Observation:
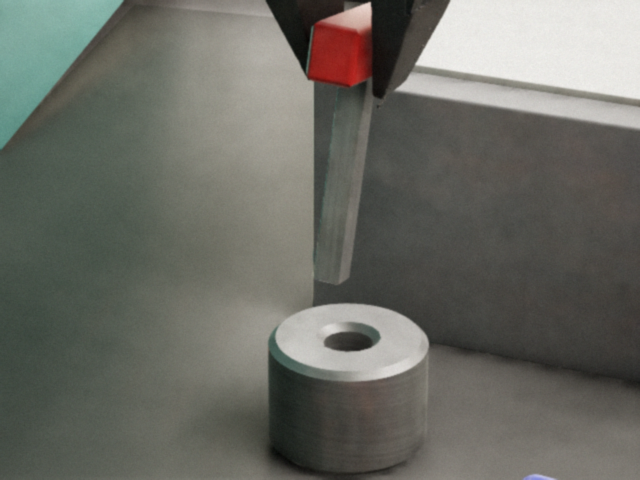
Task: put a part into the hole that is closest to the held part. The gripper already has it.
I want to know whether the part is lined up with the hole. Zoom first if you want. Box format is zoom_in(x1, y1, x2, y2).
zoom_in(260, 150, 490, 380)
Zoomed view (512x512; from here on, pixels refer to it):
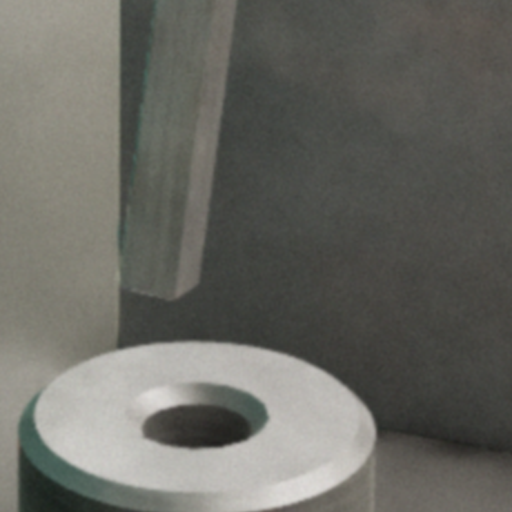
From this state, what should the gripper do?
Tilt the part's rear end 7 degrees to the left and 9 degrees toward the viewer, pivoting on its bottom. Shift the part 4.9 mm to the right and 3.4 mm toward the viewer. Then push it straight in.
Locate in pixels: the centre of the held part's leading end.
(157, 288)
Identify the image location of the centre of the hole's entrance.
(196, 415)
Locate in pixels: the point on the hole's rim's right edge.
(264, 415)
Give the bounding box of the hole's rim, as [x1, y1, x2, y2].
[130, 384, 264, 446]
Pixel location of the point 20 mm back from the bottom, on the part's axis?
(178, 131)
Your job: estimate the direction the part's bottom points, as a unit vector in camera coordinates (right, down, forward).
[-0.13, 0.95, 0.28]
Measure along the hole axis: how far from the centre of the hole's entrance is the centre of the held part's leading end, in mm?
15.7 mm
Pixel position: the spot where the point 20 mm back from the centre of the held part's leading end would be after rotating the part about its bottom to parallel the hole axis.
(158, 139)
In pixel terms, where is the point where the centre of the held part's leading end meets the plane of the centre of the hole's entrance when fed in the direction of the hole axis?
(156, 402)
